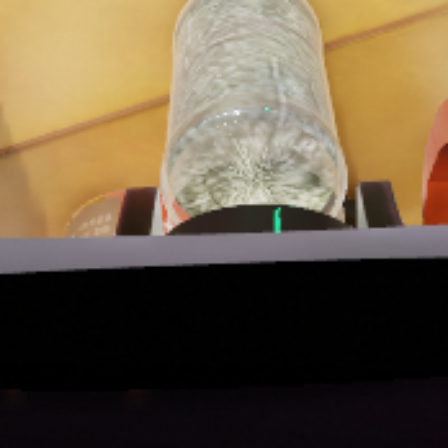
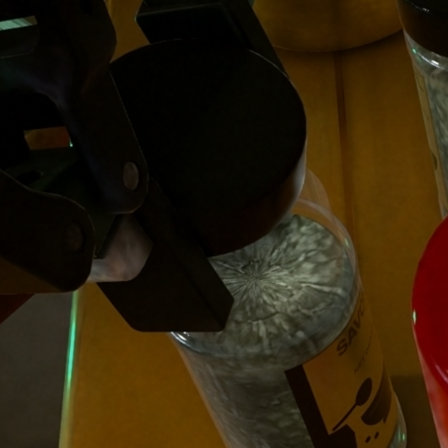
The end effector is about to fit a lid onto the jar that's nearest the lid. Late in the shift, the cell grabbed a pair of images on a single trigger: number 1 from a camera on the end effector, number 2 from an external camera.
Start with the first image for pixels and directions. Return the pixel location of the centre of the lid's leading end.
(260, 266)
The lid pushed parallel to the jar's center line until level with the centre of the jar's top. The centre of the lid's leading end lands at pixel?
(255, 173)
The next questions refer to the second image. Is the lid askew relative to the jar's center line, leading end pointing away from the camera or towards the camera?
away
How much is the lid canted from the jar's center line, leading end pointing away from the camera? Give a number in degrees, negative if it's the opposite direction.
9.4
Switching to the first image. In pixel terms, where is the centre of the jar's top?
(253, 189)
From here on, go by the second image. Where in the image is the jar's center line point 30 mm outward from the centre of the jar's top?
(213, 173)
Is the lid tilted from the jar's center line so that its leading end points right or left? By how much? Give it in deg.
11.6° left
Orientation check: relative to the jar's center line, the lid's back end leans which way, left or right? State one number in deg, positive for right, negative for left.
11.6
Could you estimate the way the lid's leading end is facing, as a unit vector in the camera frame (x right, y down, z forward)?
[0.02, 0.56, 0.83]
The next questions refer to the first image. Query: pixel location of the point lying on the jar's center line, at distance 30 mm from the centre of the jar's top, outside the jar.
(258, 278)
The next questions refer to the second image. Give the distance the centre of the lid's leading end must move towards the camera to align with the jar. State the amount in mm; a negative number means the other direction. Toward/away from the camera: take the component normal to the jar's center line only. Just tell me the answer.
3.0
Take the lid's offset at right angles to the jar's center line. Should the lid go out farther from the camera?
No
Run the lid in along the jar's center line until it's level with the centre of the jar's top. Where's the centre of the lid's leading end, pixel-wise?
(231, 265)
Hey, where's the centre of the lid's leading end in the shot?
(190, 165)
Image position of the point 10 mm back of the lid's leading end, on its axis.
(188, 132)
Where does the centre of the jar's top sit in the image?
(250, 268)
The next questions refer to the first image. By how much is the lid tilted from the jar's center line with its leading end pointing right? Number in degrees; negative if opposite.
1.1
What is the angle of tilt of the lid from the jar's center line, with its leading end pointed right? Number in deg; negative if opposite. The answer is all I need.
1.1
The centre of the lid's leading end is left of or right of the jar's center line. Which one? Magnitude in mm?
0.5 mm right
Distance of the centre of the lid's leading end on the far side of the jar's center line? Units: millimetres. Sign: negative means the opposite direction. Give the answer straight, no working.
-4.7
